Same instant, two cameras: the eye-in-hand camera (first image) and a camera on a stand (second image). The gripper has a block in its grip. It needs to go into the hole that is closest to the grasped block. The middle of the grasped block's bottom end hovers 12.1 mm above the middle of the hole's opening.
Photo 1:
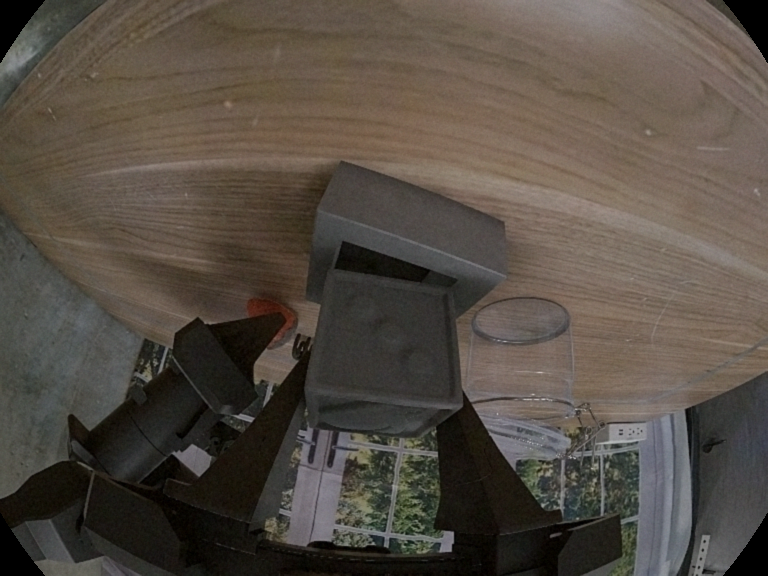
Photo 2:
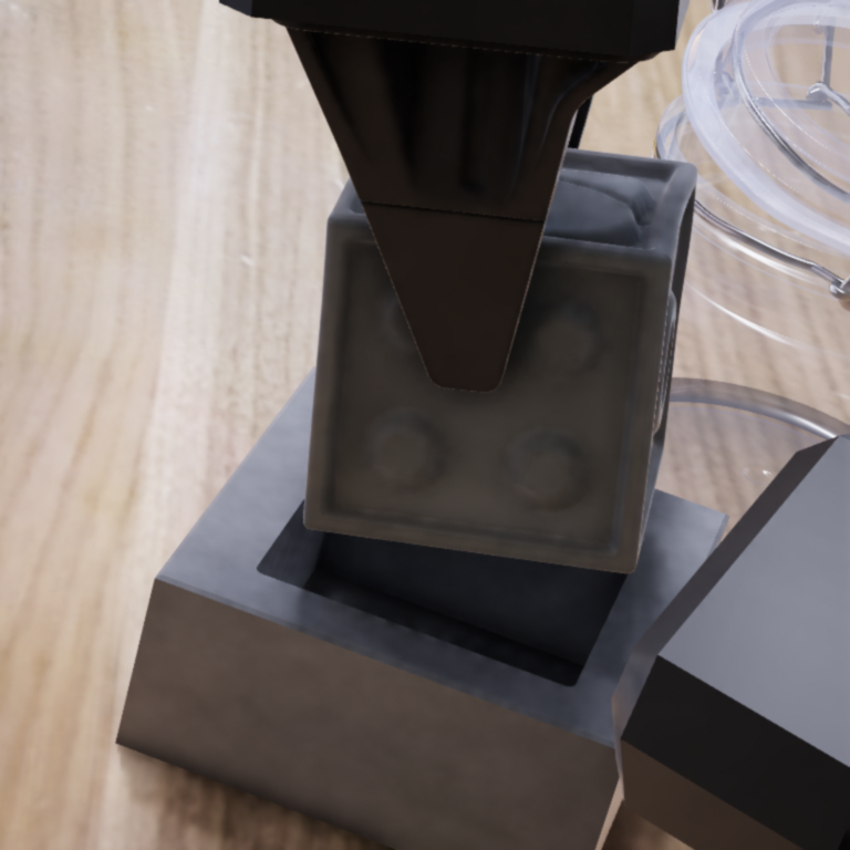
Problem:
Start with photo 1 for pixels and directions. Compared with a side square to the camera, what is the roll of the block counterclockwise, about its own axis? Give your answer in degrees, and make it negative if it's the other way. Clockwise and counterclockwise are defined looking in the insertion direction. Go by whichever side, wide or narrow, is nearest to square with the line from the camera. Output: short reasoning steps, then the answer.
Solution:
Across its leading end, its midline runs from (325, 304) to (433, 320)
Square to the camera, that would run from (325, 309) to (435, 316)
So it's rolled about 8° clockwise
Final answer: -8
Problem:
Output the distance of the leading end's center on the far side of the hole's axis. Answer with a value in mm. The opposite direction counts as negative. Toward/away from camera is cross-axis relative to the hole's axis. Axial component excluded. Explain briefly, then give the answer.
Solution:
Photo 1: leading end at (380, 313), hole at (383, 289)
Photo 2: leading end at (489, 492), hole at (457, 552)
Let g be the gap along the axis, d the offset away from photo 1's camera, and s the offset to the right in photo 1
s ≈ 1.4 mm
In photo 1 it looks 11.6 mm out along the axis: 0.86 g + 0.51 d = 11.6
In photo 2 it looks 2.3 mm across the axis (right is positive): 1.0 d - 0.04 s = 2.3
Solving: g = 12.1 mm, d = 2.4 mm
Final answer: +2.4
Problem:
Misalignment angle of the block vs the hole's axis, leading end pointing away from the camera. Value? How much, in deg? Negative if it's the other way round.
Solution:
+10
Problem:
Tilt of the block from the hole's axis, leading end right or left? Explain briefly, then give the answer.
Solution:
Leading end at (380, 313)
50 mm back along its center line: (374, 411)
If it were straight, that would be at (358, 413)
The difference has a component of 15.2 px right
At about 2.38 px/mm, that's 15.2 / 2.38 = 6.4 mm
Its tail end leans asin(6.4 / 50) = 7° that way, so its leading end points left
Final answer: left
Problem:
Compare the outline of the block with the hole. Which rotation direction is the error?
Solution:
Counterclockwise
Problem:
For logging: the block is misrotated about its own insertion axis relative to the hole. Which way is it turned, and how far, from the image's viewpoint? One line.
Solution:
counterclockwise 6 degrees
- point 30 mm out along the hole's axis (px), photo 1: (370, 344)
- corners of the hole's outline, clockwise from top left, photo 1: (338, 239), (458, 279), (414, 324), (324, 297)
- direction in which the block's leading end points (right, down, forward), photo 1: [0.04, -0.76, 0.65]
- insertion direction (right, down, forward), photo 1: [0.19, -0.84, 0.52]
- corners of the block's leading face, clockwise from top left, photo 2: (358, 415), (663, 457), (634, 578), (300, 531)
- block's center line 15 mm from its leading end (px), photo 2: (497, 410)
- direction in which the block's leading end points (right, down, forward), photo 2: [-0.09, 0.93, 0.36]
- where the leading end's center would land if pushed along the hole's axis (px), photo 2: (471, 551)
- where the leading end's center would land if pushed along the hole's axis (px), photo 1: (385, 292)
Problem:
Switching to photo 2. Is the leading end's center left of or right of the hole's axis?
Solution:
right
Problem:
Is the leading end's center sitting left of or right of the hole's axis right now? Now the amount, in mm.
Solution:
right, 2.3 mm
